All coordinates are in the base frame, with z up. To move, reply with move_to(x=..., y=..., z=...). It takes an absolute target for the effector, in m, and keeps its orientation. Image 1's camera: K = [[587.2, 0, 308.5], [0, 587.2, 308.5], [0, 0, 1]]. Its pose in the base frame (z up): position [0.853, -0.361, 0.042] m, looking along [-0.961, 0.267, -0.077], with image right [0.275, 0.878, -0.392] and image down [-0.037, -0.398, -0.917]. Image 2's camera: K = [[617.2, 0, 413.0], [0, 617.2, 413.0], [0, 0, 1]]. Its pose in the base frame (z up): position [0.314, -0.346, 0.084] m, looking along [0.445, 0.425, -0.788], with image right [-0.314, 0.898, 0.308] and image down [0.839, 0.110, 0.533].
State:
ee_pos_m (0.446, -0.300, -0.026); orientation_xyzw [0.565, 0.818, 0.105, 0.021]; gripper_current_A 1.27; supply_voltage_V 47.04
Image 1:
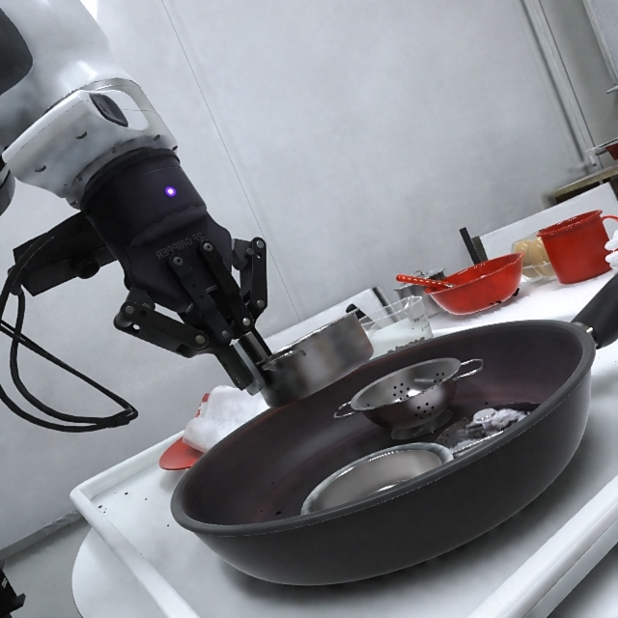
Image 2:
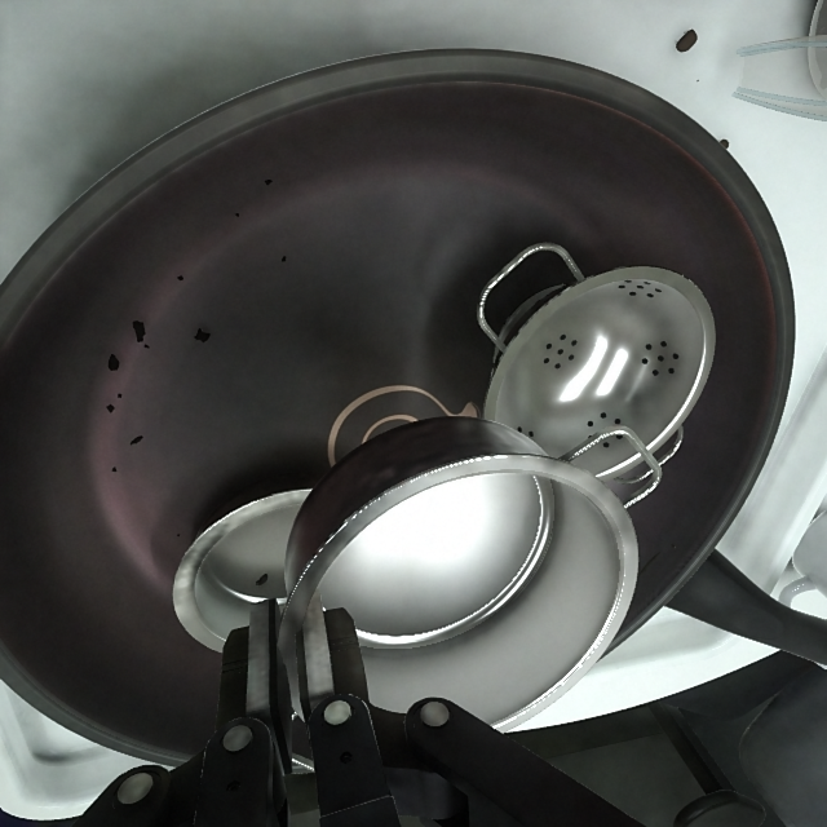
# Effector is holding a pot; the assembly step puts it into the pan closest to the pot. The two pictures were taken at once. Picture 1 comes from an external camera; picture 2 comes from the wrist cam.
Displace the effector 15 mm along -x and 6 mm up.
move_to(x=0.431, y=-0.300, z=-0.020)
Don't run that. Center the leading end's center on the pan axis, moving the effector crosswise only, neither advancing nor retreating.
move_to(x=0.465, y=-0.279, z=-0.026)
